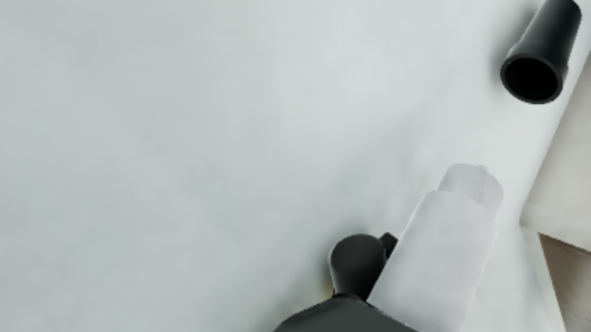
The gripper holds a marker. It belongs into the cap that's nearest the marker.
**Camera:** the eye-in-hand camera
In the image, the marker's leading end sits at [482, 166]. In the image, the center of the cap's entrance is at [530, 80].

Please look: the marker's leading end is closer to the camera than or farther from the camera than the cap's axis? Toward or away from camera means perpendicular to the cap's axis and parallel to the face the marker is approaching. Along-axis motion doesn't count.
closer
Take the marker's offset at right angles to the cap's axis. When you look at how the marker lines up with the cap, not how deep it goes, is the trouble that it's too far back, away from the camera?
No
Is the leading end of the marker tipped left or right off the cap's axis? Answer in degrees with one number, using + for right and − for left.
-1
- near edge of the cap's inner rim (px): [540, 60]
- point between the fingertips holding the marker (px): [388, 330]
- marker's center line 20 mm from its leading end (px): [444, 250]
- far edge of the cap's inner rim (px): [522, 97]
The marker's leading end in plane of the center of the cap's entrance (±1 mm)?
no
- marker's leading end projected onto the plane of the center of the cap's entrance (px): [530, 65]
